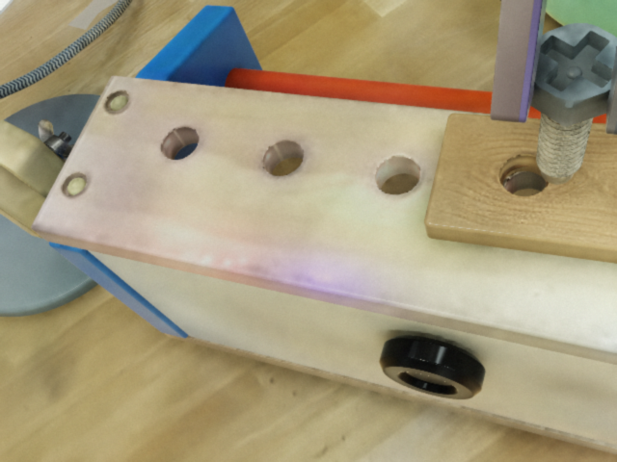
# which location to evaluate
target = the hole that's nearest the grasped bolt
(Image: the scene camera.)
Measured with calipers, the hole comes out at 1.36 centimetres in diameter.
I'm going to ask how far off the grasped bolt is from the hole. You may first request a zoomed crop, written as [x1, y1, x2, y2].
[407, 40, 617, 250]
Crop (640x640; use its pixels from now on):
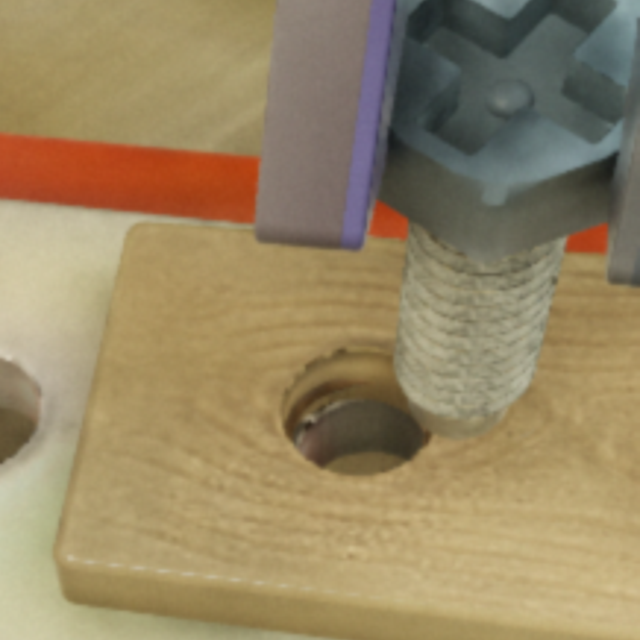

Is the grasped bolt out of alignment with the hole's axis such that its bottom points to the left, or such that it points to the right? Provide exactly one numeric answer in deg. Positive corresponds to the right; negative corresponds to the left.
-1.0

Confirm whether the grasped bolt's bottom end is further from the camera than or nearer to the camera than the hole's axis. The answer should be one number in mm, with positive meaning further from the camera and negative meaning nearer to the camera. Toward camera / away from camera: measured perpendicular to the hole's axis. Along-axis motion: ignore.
-3.7

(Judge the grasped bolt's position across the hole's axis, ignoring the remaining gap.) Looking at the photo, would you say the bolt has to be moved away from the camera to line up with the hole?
Yes
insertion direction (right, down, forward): [0.25, 0.46, 0.85]
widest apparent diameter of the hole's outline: 153 px
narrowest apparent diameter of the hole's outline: 124 px
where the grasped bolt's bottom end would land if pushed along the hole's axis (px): (452, 448)

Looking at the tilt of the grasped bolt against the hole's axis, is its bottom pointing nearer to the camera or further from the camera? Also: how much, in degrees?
6.3° further
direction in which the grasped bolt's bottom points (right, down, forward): [0.25, 0.36, 0.90]
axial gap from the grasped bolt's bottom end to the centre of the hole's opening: 8.3 mm
